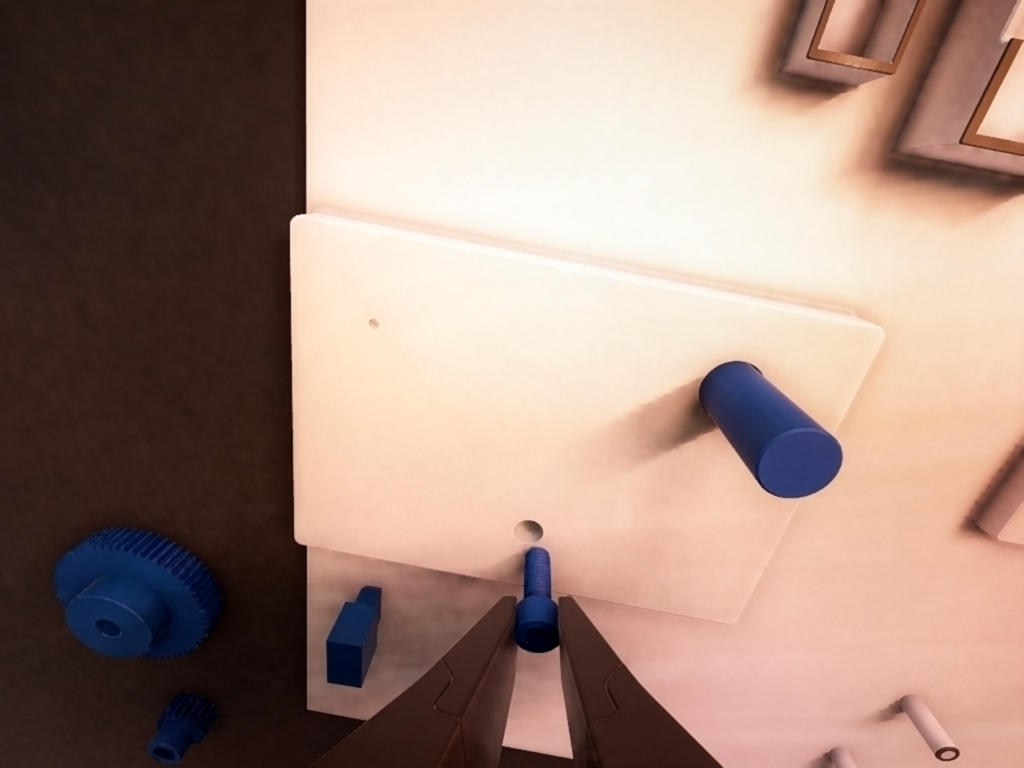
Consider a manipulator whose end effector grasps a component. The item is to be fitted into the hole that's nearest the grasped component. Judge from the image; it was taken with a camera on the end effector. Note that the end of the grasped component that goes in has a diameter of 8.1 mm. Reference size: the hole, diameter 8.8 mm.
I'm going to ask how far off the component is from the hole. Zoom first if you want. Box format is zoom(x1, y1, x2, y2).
zoom(460, 480, 640, 660)
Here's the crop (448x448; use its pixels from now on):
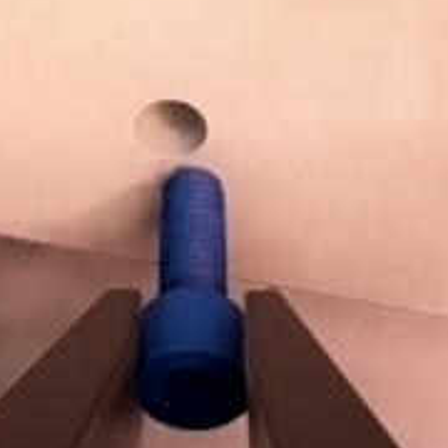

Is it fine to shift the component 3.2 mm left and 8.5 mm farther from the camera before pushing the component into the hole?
Not yet. That move goes the wrong way. Shift the component 3.2 mm left and 8.5 mm closer to the camera. Then guide it straight in.

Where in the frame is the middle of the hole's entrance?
(170, 130)

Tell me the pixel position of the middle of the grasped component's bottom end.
(193, 191)

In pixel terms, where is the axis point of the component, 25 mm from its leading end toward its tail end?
(192, 364)

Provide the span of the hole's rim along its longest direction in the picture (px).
71 px

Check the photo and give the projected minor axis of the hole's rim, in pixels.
56 px

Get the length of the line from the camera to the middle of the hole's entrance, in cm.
15.3 cm

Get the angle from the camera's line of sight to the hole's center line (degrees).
41°

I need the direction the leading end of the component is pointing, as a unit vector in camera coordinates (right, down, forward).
[0.05, -0.40, 0.91]

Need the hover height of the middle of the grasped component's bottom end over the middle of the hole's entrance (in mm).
1.3 mm

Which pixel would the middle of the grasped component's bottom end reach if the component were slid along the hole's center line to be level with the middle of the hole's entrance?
(193, 184)

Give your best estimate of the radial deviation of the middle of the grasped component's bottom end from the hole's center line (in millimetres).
9.1 mm
